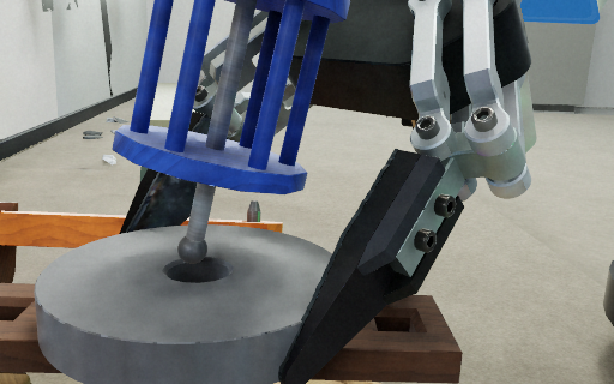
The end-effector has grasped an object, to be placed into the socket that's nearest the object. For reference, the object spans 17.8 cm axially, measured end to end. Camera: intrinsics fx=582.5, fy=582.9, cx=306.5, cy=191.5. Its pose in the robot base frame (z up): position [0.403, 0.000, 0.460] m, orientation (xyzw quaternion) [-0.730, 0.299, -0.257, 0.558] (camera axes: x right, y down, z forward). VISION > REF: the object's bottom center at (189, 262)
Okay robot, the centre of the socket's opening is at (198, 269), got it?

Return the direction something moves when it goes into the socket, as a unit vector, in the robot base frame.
[0.00, 0.00, -1.00]

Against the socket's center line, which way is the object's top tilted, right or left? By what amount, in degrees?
Right, 12°

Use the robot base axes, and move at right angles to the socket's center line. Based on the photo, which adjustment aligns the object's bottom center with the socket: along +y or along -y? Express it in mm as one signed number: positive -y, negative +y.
+3

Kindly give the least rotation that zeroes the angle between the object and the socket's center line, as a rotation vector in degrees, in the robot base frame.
[-6, -11, 0]

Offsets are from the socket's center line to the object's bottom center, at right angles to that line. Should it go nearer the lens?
Yes

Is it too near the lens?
No

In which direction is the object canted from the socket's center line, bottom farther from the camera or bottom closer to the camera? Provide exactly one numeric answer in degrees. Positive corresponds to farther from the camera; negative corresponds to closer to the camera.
-2

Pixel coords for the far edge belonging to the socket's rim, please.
(198, 257)

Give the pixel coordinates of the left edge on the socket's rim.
(164, 270)

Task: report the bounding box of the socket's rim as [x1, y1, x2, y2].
[164, 257, 230, 282]

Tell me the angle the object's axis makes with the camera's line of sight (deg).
71°

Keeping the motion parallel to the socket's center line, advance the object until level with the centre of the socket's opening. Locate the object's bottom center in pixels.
(189, 266)

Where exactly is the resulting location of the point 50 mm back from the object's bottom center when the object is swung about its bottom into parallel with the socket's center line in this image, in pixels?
(187, 74)
